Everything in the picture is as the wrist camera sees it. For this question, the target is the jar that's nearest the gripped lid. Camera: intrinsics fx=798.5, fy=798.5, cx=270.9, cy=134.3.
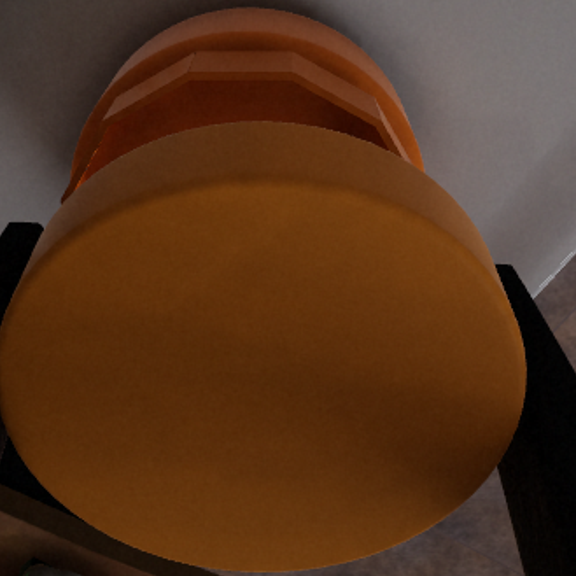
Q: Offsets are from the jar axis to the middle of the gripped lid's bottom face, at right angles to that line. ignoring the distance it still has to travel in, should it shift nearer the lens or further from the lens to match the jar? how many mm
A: nearer the lens, 3 mm
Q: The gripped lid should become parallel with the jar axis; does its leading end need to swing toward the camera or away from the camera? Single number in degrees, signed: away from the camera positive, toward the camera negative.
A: +5
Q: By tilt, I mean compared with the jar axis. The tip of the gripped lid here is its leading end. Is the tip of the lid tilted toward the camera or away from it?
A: toward
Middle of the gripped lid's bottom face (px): [261, 328]
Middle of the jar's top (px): [243, 244]
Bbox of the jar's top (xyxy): [63, 71, 428, 391]
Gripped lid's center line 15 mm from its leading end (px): [260, 401]
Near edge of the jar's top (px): [257, 66]
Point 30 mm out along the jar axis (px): [232, 347]
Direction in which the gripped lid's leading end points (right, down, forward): [0.01, -0.46, 0.89]
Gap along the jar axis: 21 mm
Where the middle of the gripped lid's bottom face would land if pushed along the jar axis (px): [265, 258]
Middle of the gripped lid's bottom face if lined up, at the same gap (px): [236, 313]
